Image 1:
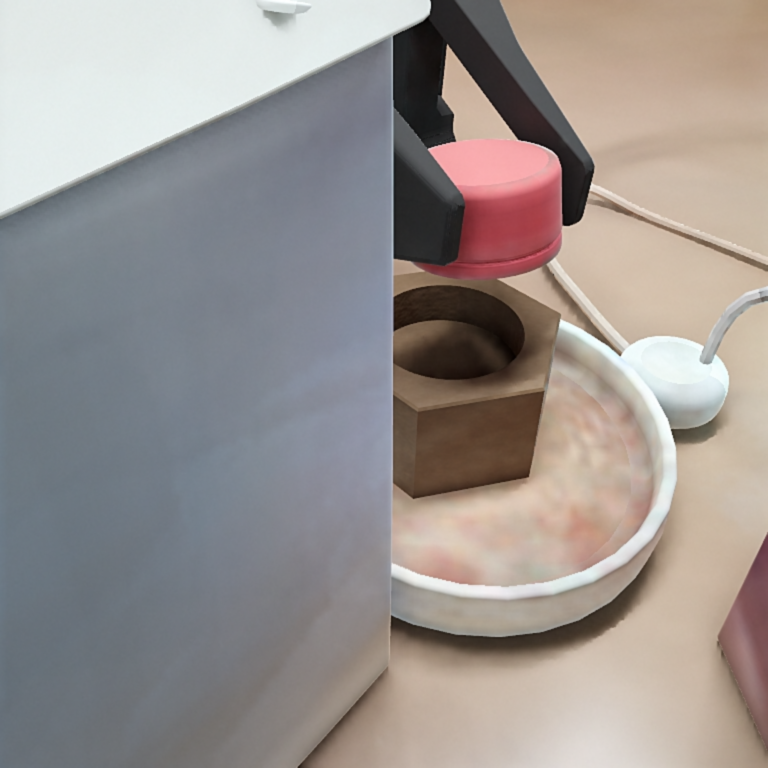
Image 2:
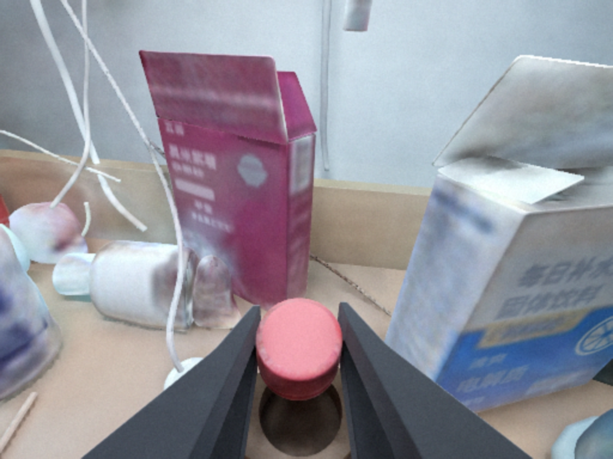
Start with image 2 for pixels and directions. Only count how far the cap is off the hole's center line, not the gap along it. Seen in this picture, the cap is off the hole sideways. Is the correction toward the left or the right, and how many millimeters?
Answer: Toward the right, 2 mm

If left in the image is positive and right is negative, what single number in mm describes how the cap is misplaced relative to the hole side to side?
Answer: +2 mm

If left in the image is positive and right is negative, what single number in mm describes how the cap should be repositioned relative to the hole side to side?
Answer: -2 mm

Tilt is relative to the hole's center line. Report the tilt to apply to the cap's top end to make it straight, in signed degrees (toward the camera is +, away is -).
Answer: -10°

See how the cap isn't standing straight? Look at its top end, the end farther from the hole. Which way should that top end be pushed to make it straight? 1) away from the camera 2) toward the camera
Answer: 1

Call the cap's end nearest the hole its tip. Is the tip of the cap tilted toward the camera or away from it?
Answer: away

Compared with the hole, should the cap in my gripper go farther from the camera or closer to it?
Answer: It should go closer to the camera.

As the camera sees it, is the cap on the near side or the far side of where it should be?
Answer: the far side
